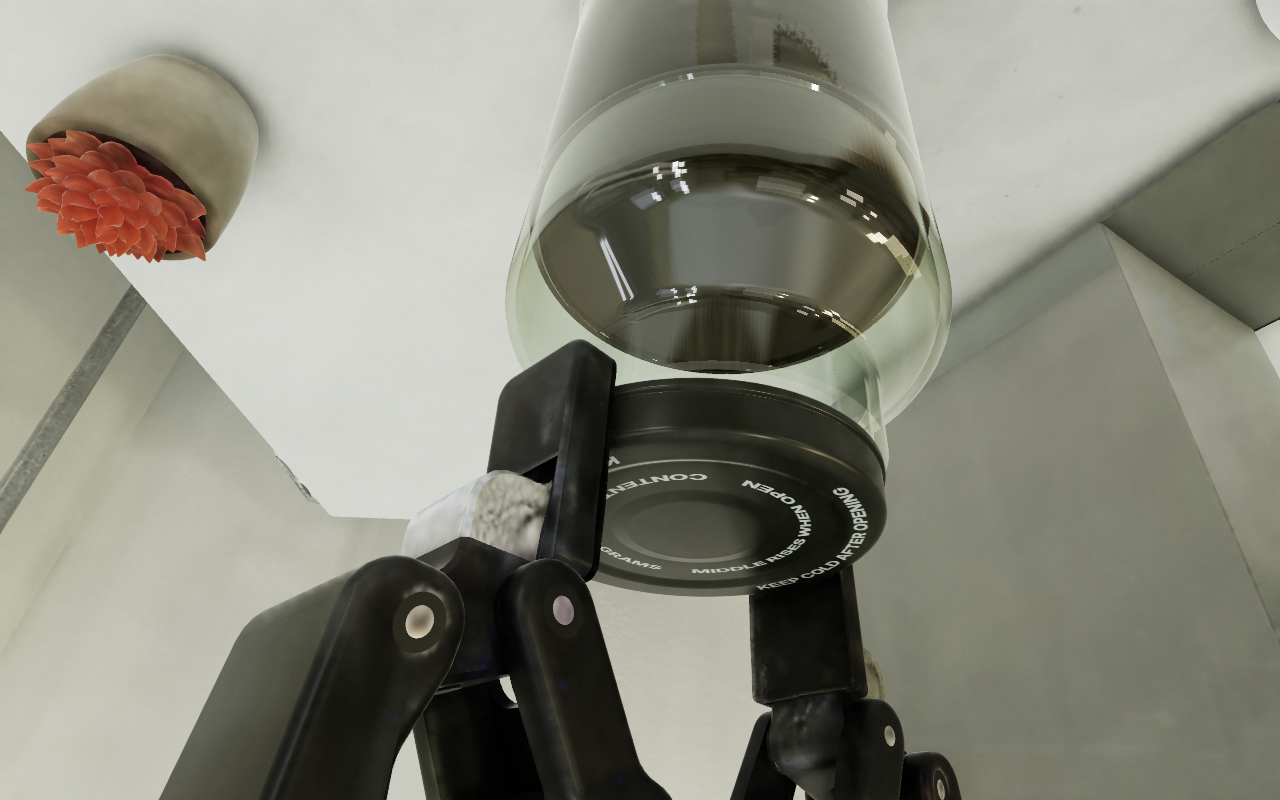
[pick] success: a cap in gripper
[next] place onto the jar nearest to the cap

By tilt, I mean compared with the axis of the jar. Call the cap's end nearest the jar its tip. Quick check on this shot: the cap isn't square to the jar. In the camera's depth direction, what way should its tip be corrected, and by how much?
Away from the camera, 3°

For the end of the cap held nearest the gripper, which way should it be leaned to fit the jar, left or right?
left

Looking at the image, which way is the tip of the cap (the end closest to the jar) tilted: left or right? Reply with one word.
left

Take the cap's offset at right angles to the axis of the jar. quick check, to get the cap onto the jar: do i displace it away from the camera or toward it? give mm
toward the camera, 2.9 mm
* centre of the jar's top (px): (717, 466)
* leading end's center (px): (694, 484)
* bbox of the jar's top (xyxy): [554, 360, 888, 542]
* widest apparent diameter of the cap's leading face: 372 px
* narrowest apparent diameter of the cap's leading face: 181 px
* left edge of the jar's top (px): (554, 459)
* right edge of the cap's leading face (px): (880, 487)
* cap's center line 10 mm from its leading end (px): (694, 533)
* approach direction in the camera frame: [0.09, -0.79, 0.60]
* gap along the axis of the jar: 2.2 mm
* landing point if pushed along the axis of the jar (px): (695, 473)
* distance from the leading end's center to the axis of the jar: 4.9 mm
